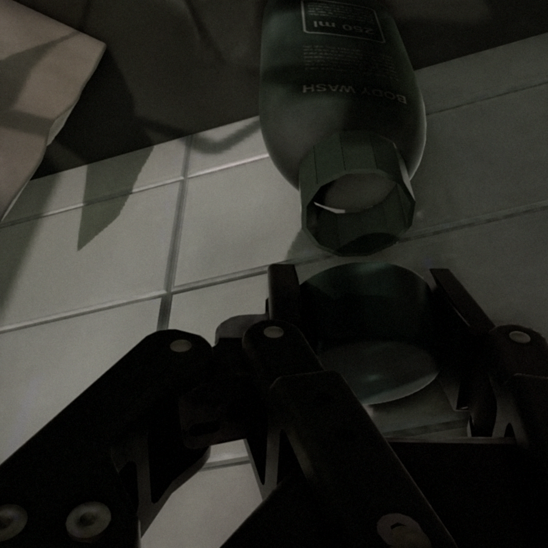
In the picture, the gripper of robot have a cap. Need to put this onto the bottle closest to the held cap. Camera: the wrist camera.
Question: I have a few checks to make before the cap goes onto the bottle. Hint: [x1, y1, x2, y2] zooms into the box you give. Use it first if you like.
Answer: [150, 120, 480, 450]
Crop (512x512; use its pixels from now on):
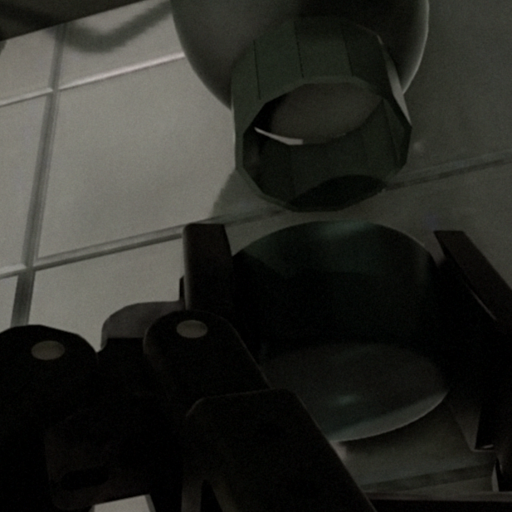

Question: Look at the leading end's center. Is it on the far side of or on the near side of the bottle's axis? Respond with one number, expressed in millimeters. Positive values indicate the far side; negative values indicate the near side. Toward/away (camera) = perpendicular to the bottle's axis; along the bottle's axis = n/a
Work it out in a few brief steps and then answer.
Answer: Leading end at (325, 277), bottle at (322, 148)
Gap along the axis ≈ 23.3 mm
Pushed straight on, it lands at (311, 189)
Its miss has a component of 38.4 px to the far side
Scale that way ≈ 3.99 px/mm
Offset = 38.4 / 3.99 = 9.6 mm
Answer: 9.6

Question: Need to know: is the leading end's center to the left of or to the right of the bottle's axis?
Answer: left

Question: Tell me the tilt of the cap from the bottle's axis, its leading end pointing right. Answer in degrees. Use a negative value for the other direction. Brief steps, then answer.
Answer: Leading end at (325, 277)
20 mm back along its center line: (338, 377)
If it were straight, that would be at (340, 369)
The difference has a component of 3.4 px left
At about 6.27 px/mm, that's 3.4 / 6.27 = 0.5 mm
Its back end leans asin(0.5 / 20) = 1° that way, so its leading end points right
Answer: 1

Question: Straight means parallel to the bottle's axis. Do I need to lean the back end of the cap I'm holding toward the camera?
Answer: Yes.

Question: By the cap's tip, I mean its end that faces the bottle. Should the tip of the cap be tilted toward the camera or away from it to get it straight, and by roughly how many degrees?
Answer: Away from the camera, 7°

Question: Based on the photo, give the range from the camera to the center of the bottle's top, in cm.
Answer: 17.6 cm

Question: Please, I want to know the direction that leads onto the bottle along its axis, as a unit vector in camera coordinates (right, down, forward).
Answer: [-0.02, -0.70, 0.71]

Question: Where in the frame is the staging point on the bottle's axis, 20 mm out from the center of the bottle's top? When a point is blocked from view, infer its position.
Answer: (335, 222)

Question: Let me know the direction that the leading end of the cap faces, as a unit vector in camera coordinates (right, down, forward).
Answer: [-0.02, -0.78, 0.62]
